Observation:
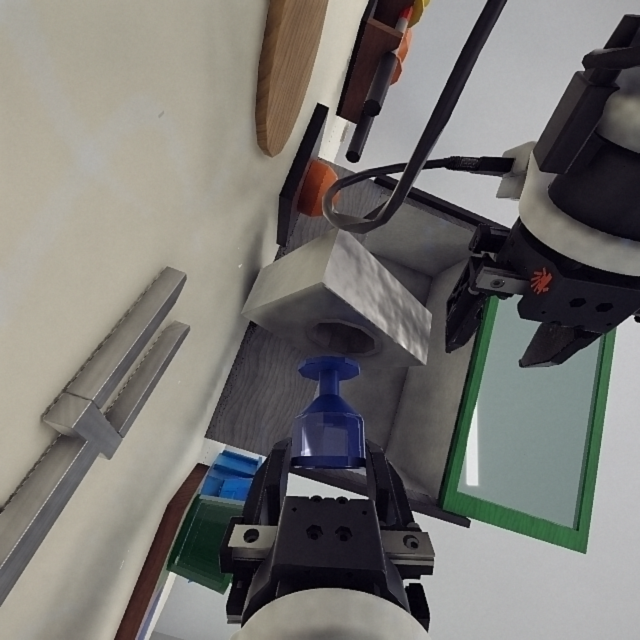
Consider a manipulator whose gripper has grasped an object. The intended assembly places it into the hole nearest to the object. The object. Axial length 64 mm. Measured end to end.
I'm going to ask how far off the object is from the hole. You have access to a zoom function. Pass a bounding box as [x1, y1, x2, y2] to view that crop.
[240, 260, 480, 500]
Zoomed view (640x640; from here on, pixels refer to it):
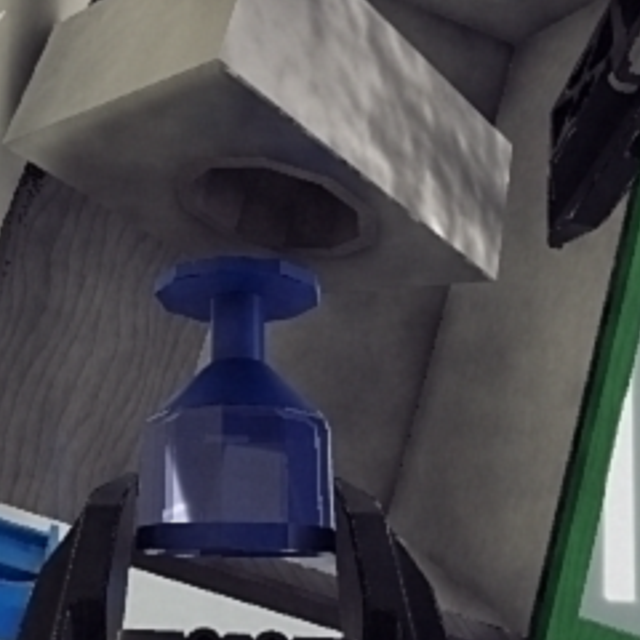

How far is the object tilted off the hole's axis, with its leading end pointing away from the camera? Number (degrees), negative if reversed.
1

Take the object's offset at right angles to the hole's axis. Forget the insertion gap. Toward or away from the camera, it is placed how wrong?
Too far away from the camera

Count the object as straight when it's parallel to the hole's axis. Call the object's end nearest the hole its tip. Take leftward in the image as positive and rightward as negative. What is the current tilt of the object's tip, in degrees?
14°

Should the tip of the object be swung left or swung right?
It should be swung right.

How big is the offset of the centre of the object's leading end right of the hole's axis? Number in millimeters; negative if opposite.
-3.9

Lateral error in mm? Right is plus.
-3.9 mm

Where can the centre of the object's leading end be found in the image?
(237, 285)

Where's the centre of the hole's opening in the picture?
(273, 210)

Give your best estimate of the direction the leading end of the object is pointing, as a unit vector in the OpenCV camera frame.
[0.02, -0.88, 0.47]

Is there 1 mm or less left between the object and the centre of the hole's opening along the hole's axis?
no

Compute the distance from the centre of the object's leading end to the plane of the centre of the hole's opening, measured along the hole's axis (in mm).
15.5

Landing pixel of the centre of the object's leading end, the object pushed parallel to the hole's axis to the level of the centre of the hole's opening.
(252, 233)
